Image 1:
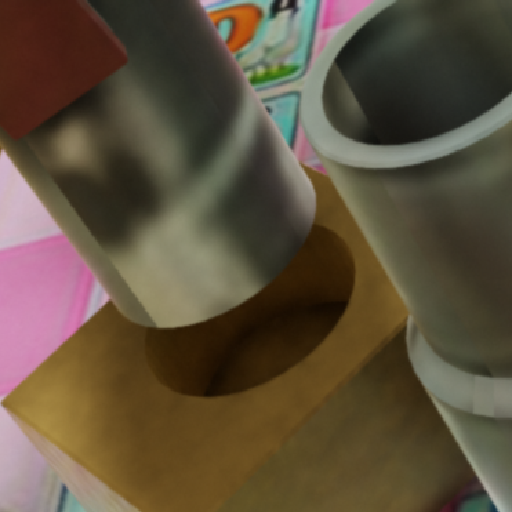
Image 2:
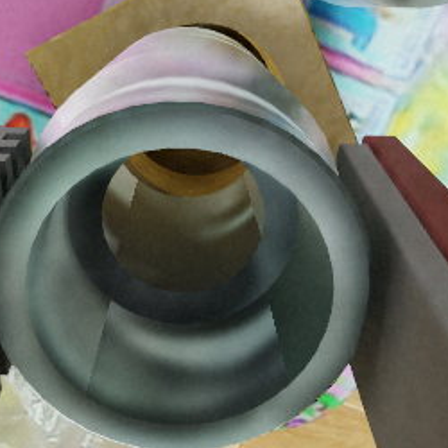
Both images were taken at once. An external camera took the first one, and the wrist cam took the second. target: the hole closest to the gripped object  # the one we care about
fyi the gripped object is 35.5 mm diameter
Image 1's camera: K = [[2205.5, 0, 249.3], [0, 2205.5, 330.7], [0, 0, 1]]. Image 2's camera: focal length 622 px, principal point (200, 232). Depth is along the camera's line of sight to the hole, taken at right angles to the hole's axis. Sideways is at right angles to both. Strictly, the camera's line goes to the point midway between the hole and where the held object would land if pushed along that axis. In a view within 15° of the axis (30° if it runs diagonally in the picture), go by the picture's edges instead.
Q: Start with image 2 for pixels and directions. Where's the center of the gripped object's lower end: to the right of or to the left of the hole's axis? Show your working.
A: Leading end at (187, 124), hole at (201, 114)
Gap along the axis ≈ 11.9 mm
Pushed straight in, it lands at (185, 113)
Its miss has a component of 16.1 px to the left
Scale that way ≈ 4.75 px/mm
Offset = 16.1 / 4.75 = 3.4 mm
So: left
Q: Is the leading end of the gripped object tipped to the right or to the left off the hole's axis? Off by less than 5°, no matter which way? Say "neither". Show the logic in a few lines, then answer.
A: Leading end at (187, 124)
50 mm back along its center line: (183, 207)
If it were straight, that would be at (198, 202)
The difference has a component of 14.3 px to the left
At about 8.54 px/mm, that's 14.3 / 8.54 = 1.7 mm
Its rear end leans asin(1.7 / 50) = 2° that way, so its leading end points to the right
So: neither
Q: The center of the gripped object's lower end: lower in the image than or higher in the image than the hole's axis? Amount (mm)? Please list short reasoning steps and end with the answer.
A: Leading end at (187, 124), hole at (201, 114)
Gap along the axis ≈ 11.9 mm
Pushed straight in, it lands at (185, 113)
Its miss has a component of 1.2 px toward the top of the picture
Scale that way ≈ 4.77 px/mm
Offset = 1.2 / 4.77 = 0.3 mm
So: 0.3 mm higher
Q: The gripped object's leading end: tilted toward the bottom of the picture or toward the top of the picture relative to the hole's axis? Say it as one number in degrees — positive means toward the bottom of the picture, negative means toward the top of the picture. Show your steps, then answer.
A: Leading end at (187, 124)
50 mm back along its center line: (183, 207)
If it were straight, that would be at (198, 202)
The difference has a component of 5.1 px toward the bottom of the picture
At about 8.14 px/mm, that's 5.1 / 8.14 = 0.6 mm
Its rear end leans asin(0.6 / 50) = 1° that way, so its leading end points toward the top of the picture
So: -1
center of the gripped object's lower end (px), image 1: (212, 242)
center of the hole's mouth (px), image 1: (248, 306)
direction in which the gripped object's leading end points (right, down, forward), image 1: [0.45, 0.67, 0.59]
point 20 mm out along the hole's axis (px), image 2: (207, 133)
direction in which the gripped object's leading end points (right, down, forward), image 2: [-0.01, -0.36, 0.93]
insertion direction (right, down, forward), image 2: [-0.05, -0.35, 0.94]
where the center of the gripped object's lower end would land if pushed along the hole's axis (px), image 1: (245, 293)
